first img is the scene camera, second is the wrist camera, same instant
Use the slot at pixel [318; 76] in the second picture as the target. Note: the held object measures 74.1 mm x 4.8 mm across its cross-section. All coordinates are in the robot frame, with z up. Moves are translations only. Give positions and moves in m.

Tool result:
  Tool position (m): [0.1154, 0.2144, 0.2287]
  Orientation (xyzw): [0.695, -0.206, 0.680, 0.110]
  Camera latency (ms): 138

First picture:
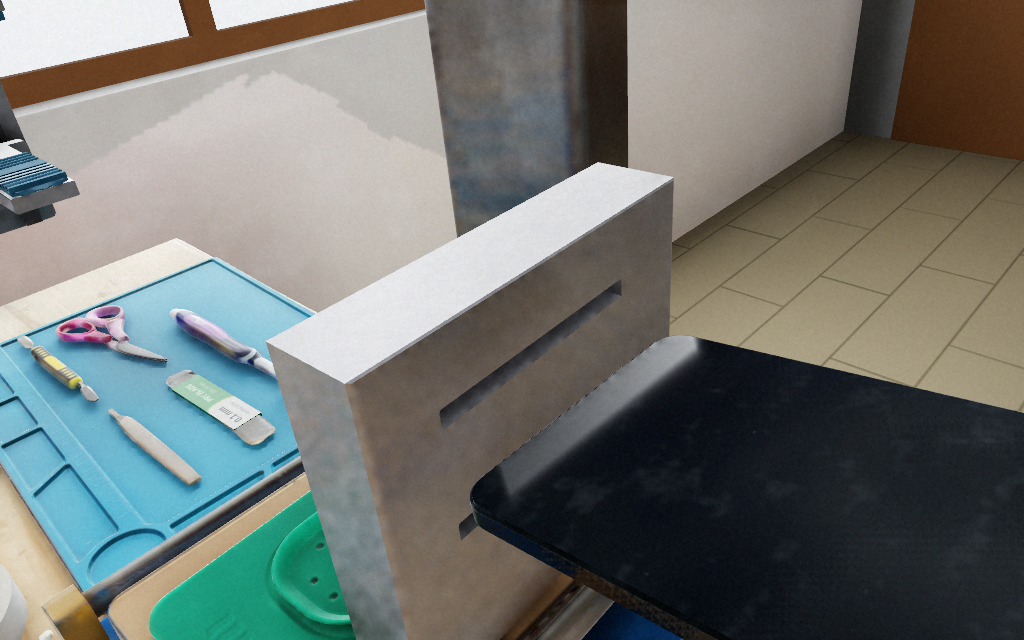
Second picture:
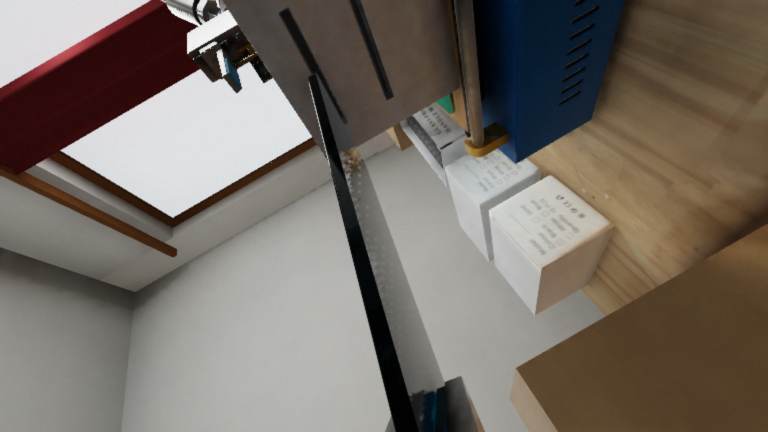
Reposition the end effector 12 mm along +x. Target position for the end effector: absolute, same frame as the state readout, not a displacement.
[0.1274, 0.2144, 0.2287]
